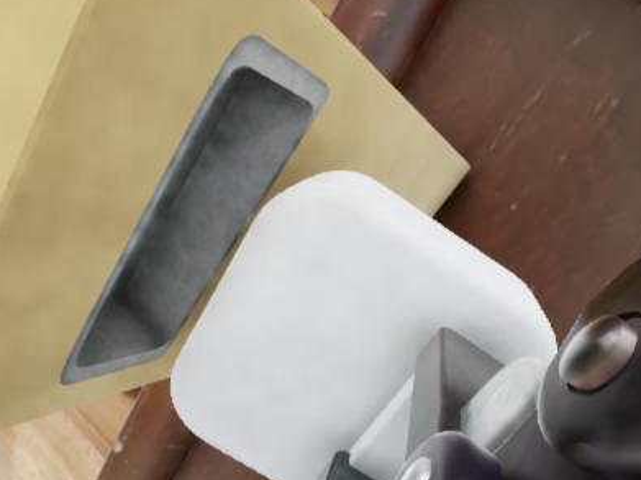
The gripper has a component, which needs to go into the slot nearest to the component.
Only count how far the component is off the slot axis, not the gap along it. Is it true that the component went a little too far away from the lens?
Yes
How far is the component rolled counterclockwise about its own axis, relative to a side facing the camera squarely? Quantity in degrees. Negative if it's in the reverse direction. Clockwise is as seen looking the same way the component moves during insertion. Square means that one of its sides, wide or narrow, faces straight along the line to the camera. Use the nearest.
26
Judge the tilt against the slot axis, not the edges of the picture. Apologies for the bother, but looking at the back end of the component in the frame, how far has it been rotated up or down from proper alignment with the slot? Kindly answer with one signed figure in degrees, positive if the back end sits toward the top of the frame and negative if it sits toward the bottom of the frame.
+11°
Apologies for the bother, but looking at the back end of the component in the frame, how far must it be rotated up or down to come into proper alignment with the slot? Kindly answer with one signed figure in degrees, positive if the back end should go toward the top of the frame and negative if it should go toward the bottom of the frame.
-11°
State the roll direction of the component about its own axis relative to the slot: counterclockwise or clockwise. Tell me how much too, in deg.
2 degrees counterclockwise
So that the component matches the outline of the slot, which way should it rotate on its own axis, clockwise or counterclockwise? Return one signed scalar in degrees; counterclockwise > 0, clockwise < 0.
-2
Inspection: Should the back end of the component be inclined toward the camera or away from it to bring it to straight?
The back end should be inclined 16° toward the camera.
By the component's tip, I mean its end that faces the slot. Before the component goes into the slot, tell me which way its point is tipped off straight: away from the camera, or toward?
Toward
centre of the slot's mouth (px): (191,237)
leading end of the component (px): (230,277)
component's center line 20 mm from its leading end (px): (316,334)
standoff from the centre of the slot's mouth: 9.9 mm
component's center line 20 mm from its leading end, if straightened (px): (302,347)
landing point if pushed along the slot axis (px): (198,245)
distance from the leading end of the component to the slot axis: 3.8 mm
